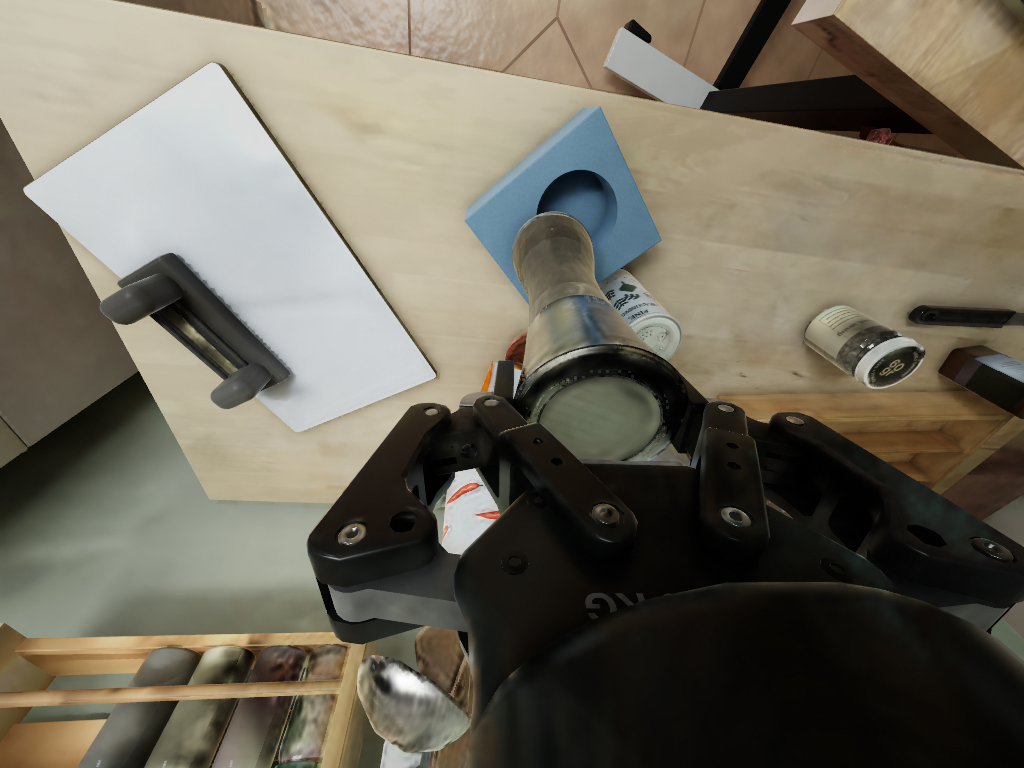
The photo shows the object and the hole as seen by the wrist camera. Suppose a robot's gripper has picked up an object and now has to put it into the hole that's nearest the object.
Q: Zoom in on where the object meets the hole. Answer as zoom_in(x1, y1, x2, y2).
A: zoom_in(380, 110, 740, 470)
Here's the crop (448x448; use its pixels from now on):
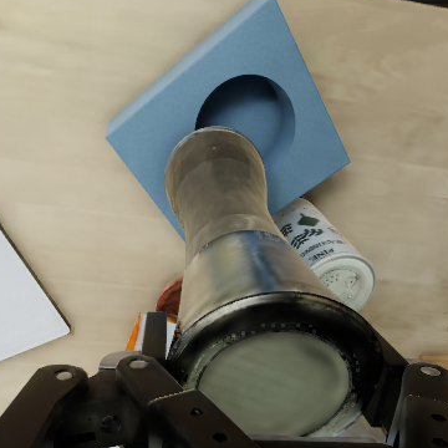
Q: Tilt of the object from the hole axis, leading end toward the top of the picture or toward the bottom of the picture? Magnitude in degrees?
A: up, 1 deg
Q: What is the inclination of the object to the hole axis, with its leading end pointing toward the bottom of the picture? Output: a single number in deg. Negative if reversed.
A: -1
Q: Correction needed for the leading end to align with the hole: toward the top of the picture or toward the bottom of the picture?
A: up
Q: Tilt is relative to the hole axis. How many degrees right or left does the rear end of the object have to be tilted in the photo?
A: 4° right.
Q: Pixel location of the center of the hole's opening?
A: (245, 133)
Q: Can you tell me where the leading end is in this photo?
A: (214, 180)
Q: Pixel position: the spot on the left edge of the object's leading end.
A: (163, 180)
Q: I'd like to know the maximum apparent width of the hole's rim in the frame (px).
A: 113 px
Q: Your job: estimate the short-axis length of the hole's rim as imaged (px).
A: 98 px
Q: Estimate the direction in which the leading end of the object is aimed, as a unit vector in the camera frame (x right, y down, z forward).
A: [0.01, -0.60, 0.80]
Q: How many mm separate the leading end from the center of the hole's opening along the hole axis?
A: Hard to tell at this size: about 10 to 43 mm. A closer look would help.
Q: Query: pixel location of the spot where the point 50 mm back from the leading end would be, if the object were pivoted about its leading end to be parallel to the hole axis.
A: (228, 208)
